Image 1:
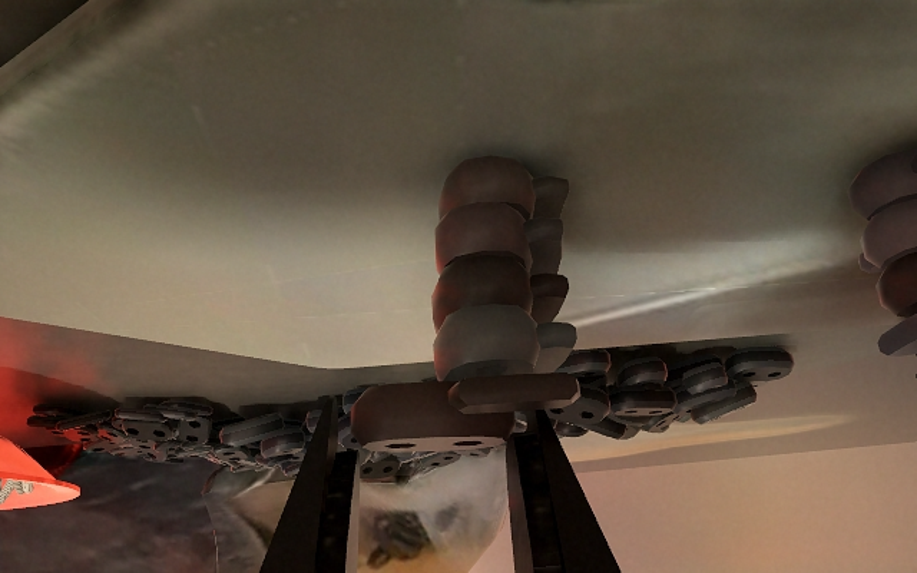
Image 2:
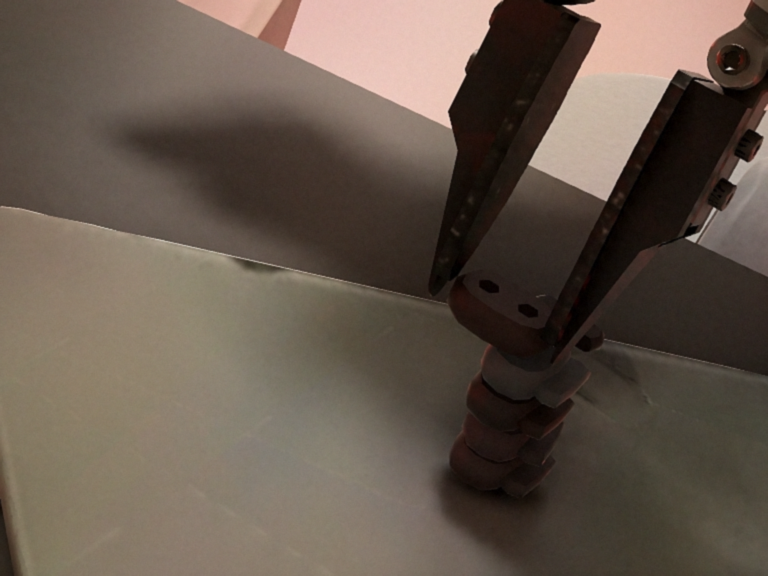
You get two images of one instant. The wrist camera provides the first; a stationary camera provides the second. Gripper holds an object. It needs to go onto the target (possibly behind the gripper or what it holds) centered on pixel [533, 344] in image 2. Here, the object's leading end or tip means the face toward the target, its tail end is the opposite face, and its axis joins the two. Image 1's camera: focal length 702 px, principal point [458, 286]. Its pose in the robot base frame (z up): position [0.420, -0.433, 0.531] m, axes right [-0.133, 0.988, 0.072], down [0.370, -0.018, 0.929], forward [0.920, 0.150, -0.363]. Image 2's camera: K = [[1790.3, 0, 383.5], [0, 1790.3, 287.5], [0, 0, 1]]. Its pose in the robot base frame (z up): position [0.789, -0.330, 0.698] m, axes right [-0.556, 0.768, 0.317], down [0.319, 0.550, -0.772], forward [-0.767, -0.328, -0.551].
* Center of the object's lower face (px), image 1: [432, 391]
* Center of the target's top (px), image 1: [487, 378]
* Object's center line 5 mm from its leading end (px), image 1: [434, 428]
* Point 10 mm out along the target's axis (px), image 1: [493, 453]
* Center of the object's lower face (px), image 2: [496, 327]
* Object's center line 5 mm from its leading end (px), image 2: [504, 307]
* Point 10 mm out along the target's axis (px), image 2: [552, 304]
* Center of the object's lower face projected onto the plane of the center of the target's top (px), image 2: [494, 330]
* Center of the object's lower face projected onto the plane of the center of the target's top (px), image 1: [432, 387]

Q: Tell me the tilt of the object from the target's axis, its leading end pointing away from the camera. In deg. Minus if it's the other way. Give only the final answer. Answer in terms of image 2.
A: 0

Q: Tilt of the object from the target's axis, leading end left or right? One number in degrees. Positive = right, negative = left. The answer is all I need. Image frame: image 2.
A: 1

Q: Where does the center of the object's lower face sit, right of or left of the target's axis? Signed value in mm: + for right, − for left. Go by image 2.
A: -7.8

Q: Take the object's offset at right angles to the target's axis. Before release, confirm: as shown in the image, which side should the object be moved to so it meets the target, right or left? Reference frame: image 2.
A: Right
